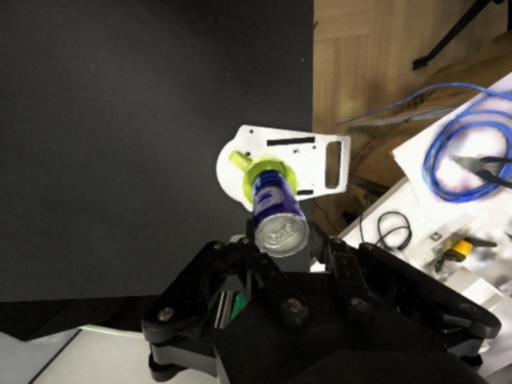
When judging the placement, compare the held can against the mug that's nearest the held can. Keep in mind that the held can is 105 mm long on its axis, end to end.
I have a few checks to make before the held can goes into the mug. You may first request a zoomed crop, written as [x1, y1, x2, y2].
[200, 110, 350, 260]
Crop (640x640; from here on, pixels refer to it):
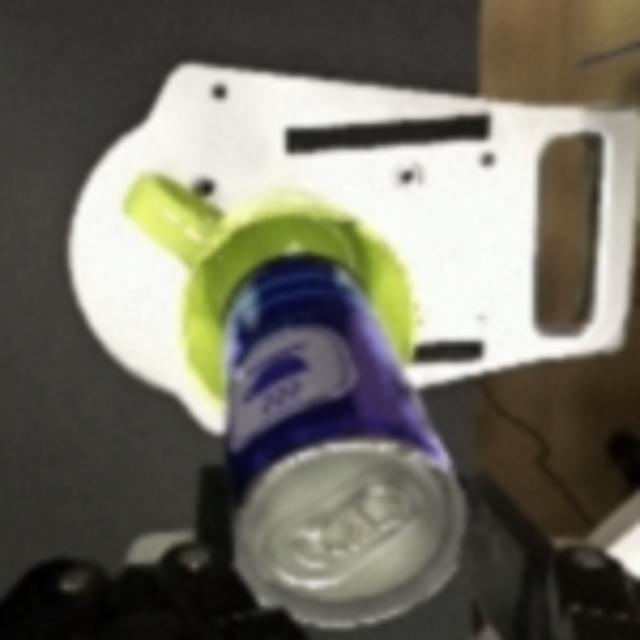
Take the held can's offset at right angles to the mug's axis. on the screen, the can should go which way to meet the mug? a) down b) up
a
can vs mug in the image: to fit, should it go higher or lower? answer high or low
low
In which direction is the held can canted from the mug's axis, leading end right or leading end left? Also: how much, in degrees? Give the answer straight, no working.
3 degrees left
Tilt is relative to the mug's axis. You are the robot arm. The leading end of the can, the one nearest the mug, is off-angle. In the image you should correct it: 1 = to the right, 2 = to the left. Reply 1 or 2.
1
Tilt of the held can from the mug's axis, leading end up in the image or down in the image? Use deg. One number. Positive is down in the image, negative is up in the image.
-12
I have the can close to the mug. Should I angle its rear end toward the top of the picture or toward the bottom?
Top
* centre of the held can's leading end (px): (297, 324)
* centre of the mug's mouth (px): (297, 327)
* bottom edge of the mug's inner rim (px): (295, 432)
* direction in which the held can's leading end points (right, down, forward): [-0.03, -0.47, 0.88]
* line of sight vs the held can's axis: 27 degrees
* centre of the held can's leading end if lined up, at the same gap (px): (299, 336)
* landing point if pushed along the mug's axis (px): (296, 316)
